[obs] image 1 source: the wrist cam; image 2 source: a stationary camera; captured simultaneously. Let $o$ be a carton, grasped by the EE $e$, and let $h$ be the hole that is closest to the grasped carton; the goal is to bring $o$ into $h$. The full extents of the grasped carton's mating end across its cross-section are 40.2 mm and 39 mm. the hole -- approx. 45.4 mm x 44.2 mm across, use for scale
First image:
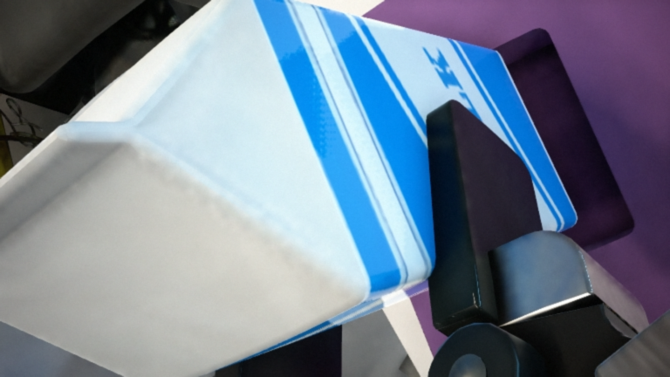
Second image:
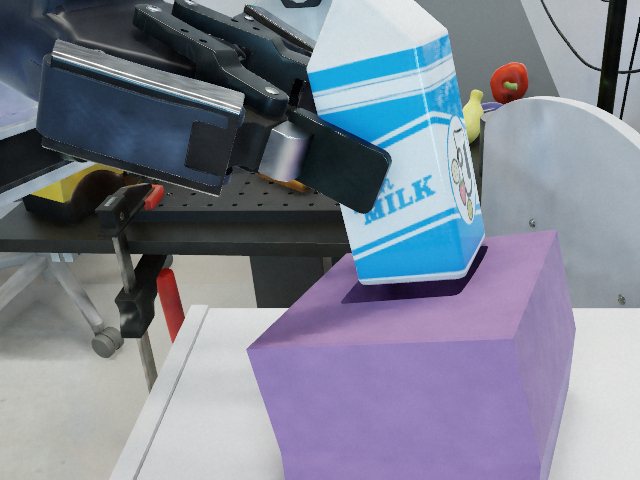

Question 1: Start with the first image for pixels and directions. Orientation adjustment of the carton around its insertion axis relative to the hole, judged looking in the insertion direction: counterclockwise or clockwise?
clockwise

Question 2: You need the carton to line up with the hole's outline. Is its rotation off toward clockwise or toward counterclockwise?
It's off toward counterclockwise.

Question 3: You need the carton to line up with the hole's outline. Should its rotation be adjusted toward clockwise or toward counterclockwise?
It should be adjusted toward clockwise.

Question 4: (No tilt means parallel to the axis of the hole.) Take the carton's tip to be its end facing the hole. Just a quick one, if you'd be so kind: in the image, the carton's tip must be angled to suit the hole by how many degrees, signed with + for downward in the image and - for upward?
-2°

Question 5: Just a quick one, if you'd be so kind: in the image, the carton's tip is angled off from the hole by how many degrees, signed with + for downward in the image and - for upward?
+2°

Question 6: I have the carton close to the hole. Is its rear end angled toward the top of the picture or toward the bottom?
Top

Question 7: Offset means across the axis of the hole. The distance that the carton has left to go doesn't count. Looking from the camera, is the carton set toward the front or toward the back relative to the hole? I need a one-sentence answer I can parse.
It is set toward the back.

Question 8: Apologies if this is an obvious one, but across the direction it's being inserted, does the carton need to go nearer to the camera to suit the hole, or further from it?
nearer
